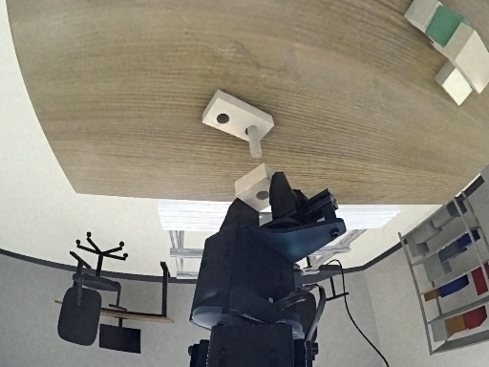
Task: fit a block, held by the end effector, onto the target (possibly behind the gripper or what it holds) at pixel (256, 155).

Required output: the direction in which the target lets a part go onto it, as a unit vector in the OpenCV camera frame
[-0.08, -0.79, 0.60]
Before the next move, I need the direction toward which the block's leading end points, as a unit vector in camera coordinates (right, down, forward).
[-0.08, -0.72, 0.69]
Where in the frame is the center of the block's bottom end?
[260, 181]
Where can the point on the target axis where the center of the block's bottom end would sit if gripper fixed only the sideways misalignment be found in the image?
[259, 174]
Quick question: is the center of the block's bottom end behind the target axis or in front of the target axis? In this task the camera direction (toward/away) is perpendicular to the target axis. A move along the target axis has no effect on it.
behind
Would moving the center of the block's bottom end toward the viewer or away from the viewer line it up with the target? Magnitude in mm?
toward, 9 mm
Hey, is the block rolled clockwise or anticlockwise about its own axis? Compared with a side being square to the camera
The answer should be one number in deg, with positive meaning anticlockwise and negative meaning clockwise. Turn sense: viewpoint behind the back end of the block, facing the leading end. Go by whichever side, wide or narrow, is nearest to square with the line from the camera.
31
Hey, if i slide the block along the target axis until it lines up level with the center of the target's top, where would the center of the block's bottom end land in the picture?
[257, 162]
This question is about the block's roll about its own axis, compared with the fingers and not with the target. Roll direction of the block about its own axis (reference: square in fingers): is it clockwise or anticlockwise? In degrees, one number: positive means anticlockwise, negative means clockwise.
-2
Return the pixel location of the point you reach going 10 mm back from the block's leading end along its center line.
[261, 190]
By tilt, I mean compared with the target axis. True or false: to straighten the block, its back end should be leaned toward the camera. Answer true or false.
false
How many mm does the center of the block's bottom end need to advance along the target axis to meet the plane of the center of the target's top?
20 mm
